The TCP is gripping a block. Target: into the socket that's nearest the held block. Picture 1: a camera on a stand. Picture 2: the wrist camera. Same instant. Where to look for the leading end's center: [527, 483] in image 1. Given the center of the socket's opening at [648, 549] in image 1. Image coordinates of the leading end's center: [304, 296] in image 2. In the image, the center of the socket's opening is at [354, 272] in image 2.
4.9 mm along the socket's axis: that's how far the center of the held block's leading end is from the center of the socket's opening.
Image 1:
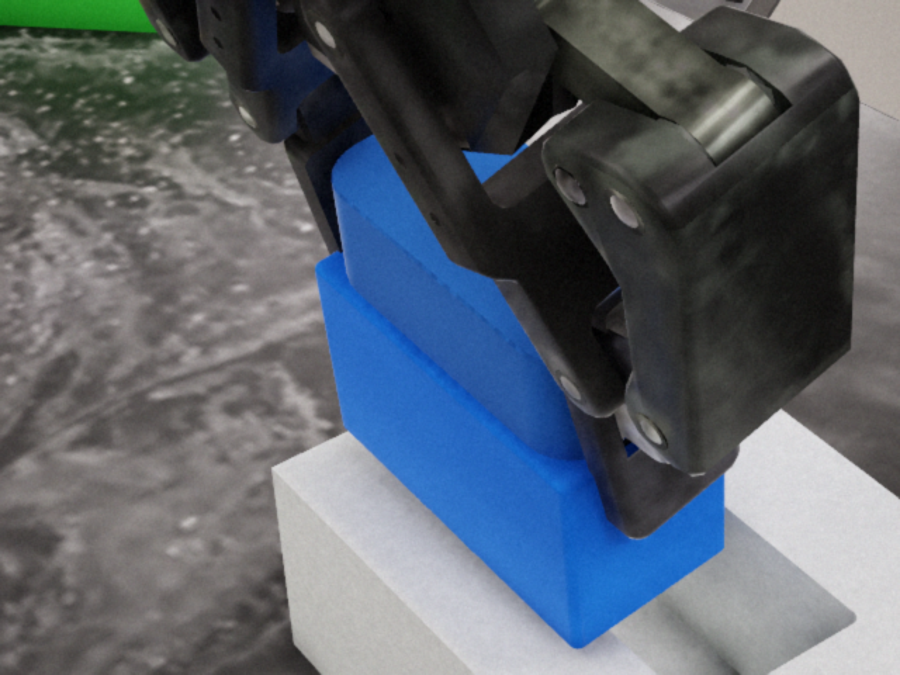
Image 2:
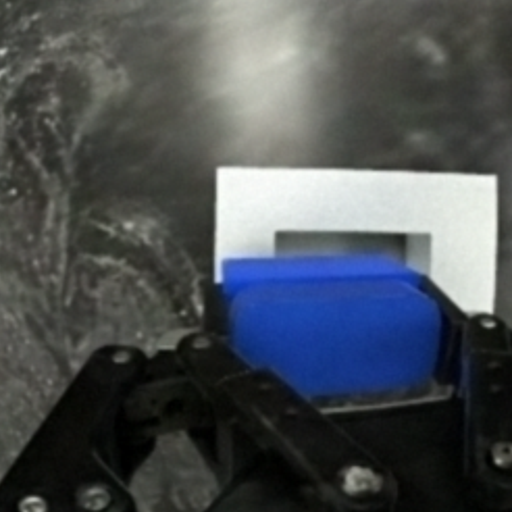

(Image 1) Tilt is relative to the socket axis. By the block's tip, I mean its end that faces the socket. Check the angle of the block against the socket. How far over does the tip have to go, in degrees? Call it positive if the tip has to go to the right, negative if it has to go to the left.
-2.1°

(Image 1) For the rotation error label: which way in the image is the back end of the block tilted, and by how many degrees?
Left, 2.1°

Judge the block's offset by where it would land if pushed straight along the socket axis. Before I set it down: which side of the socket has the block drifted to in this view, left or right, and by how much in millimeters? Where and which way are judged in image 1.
Left, 19.7 millimeters

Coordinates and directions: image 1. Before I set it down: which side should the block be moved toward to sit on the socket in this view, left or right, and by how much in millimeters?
Right, 19.7 millimeters

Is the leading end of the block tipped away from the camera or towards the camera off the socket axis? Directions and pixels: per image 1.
Away

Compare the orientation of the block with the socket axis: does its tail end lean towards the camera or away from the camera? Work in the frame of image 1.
Towards

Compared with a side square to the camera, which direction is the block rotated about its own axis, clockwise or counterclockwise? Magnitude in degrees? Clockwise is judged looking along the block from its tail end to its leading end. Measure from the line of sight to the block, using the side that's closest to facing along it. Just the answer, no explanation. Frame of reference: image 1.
Counterclockwise, 34.5°

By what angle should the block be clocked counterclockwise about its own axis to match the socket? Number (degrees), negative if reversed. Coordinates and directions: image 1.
-2.0

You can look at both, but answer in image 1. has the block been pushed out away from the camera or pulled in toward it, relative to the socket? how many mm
pushed out away from the camera, 10.6 mm
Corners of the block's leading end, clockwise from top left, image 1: [339, 423], [484, 334], [728, 547], [576, 653]
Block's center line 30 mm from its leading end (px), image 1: [515, 358]
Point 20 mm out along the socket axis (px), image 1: [650, 456]
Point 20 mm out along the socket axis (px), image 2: [365, 276]
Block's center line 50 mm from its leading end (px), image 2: [334, 338]
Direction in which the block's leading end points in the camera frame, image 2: [0.00, -0.10, 1.00]
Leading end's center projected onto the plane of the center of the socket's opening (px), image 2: [303, 295]
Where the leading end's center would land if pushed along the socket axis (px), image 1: [528, 505]

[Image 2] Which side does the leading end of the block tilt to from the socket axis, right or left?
Left
